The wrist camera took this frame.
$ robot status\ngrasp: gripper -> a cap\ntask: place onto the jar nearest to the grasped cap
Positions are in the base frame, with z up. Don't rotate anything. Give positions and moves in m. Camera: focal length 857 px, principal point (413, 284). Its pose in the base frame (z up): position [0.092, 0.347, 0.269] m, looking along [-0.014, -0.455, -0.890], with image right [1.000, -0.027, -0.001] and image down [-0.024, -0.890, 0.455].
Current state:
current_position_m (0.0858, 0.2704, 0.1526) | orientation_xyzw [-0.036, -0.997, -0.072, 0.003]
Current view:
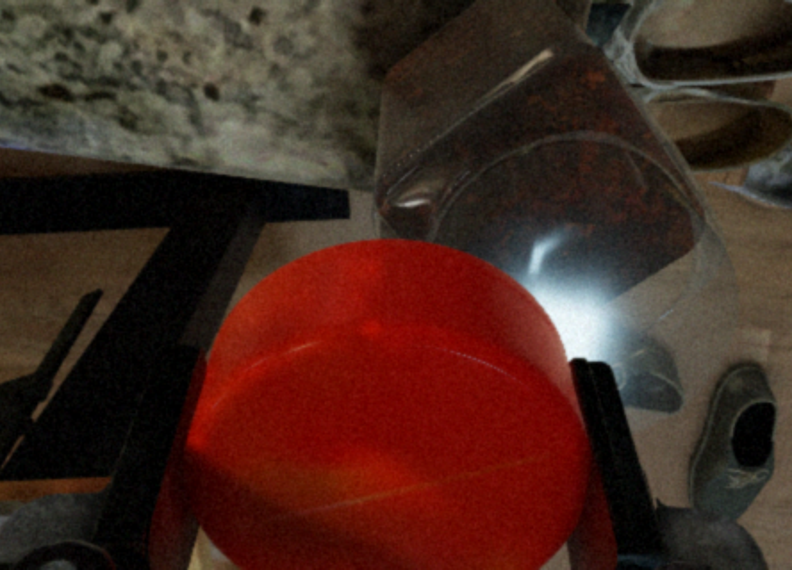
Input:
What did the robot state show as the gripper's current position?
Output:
(0.0858, 0.2704, 0.1526)
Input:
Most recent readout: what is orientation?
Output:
[-0.036, -0.997, -0.072, 0.003]
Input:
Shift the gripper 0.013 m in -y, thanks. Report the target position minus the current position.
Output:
(0.0000, -0.0130, 0.0000)
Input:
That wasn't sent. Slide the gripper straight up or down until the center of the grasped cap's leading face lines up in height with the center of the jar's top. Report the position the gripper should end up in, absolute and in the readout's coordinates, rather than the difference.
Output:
(0.0858, 0.2704, 0.1411)
